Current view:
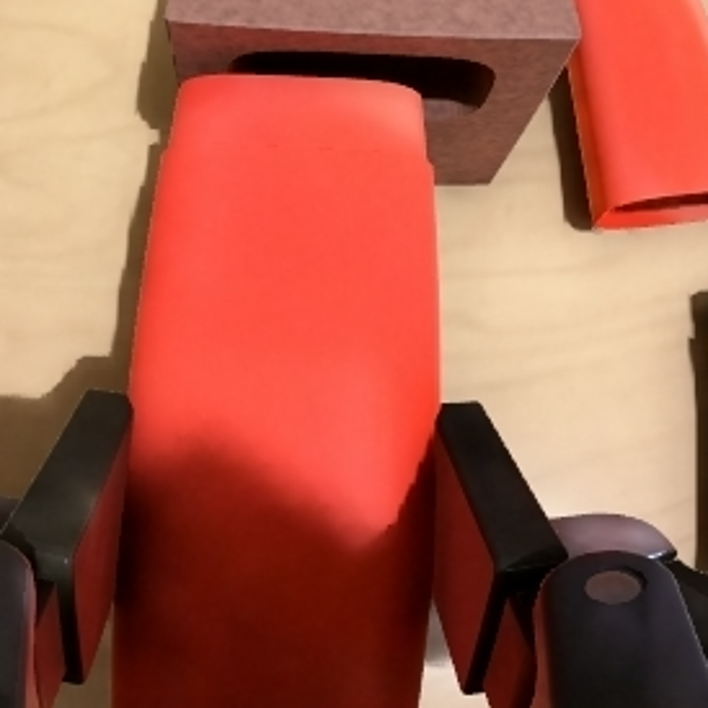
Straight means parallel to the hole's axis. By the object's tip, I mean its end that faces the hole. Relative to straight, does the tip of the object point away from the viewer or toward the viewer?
away
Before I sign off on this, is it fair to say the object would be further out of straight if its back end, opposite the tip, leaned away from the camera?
No
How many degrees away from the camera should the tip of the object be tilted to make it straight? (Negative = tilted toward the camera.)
-5°
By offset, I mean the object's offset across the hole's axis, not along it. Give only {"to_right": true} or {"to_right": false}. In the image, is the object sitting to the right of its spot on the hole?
{"to_right": false}
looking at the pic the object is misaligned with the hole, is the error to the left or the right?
to the left
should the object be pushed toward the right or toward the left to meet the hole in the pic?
toward the right
